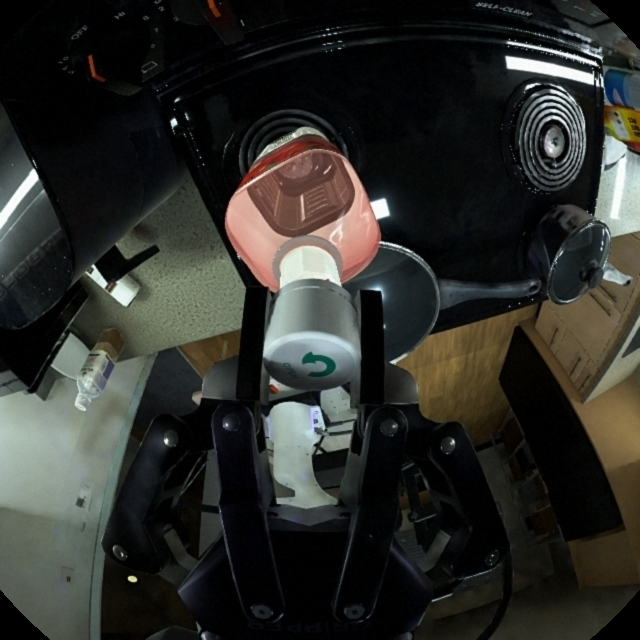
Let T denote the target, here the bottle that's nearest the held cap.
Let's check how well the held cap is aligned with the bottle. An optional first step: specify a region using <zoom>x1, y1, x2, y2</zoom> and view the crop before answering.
<zoom>200, 210, 420, 430</zoom>
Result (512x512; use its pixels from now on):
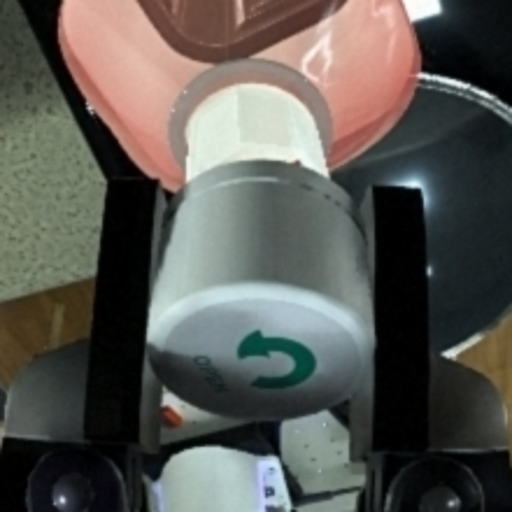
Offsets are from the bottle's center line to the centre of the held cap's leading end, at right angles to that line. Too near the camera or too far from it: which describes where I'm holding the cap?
Too near the camera.
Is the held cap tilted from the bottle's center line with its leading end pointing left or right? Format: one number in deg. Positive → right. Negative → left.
4.5
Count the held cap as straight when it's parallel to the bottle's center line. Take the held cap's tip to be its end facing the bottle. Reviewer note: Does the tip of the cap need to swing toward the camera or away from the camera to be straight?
The tip needs to swing 3.8° away from the camera.
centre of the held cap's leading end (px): [263, 241]
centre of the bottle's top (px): [258, 204]
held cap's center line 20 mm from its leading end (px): [261, 346]
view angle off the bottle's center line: 36.6 degrees
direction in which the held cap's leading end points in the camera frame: [0.00, -0.71, 0.71]
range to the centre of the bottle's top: 11.6 cm
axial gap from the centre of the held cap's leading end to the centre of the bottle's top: 15 mm
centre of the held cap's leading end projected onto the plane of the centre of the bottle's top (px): [258, 185]
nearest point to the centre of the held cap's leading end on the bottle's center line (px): [263, 261]
